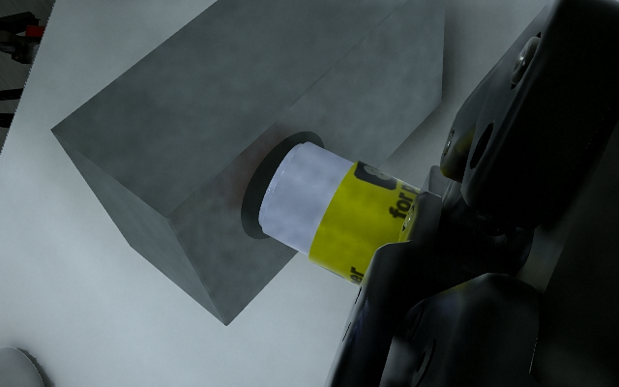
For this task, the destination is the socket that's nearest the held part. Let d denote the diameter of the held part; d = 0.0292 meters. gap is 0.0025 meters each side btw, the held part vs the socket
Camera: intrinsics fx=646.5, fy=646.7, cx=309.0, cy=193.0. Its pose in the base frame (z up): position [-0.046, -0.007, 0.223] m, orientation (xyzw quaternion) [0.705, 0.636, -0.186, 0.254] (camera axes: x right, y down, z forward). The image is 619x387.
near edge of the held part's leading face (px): [271, 176]
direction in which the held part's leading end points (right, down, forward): [-0.88, -0.44, 0.17]

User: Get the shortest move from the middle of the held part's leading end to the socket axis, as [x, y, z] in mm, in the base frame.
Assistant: [3.4, -2.1, -8.9]
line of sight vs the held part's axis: 77°

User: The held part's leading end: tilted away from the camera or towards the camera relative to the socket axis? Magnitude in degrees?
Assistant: 18° towards

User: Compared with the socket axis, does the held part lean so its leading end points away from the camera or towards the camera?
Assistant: towards
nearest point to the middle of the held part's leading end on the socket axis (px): [295, 193]
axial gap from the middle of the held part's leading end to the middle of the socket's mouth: 0.41 cm
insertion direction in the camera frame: [-0.74, -0.47, 0.47]
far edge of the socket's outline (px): [309, 202]
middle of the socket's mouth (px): [285, 186]

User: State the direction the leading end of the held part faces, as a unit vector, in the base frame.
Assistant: [-0.53, -0.78, 0.32]

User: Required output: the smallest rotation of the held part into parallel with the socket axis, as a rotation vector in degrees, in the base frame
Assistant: [16, -10, 2]
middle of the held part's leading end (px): [280, 184]

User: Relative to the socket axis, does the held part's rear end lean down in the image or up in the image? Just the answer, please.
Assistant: up

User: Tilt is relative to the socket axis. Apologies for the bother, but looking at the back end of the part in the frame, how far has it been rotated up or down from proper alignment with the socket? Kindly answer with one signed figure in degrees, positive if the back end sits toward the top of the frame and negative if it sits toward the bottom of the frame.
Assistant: +6°
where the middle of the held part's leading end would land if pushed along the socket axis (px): [269, 177]

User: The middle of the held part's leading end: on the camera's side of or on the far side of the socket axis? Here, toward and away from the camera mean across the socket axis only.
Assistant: camera's side

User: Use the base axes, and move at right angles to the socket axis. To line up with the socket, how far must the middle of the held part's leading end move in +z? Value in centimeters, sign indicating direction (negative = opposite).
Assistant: -0.89
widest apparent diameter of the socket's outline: 122 px
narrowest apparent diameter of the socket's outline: 62 px
